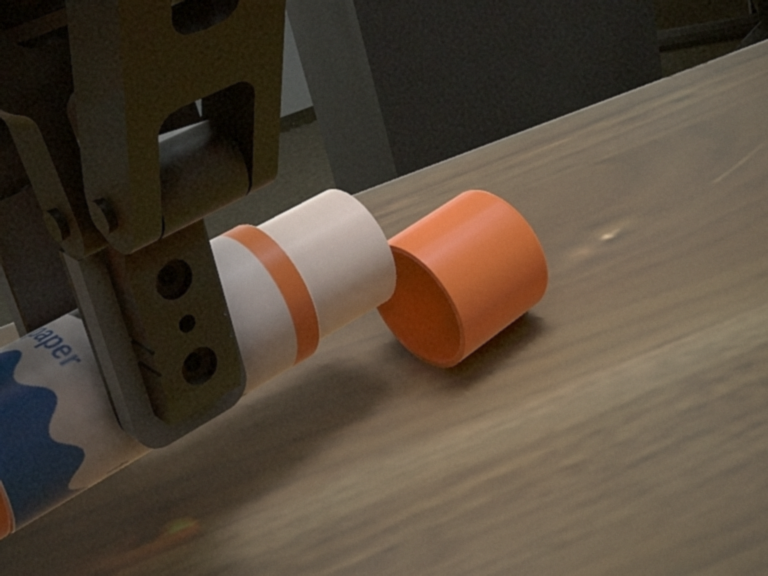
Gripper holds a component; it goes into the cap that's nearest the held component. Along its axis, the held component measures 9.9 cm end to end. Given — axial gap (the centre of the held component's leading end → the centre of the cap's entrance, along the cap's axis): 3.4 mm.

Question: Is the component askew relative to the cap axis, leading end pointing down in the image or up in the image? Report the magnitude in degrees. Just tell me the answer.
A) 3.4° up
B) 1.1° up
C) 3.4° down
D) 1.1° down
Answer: C
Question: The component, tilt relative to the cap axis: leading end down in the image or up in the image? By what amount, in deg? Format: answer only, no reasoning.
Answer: down, 3.4°
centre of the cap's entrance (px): (414, 307)
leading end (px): (354, 246)
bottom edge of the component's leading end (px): (387, 300)
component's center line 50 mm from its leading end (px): (139, 365)
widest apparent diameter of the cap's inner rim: 127 px
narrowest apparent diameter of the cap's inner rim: 62 px
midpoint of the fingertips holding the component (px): (128, 353)
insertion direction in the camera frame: [0.73, -0.49, 0.48]
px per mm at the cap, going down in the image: 5.1
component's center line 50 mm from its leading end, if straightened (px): (147, 380)
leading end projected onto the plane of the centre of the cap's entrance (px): (367, 238)
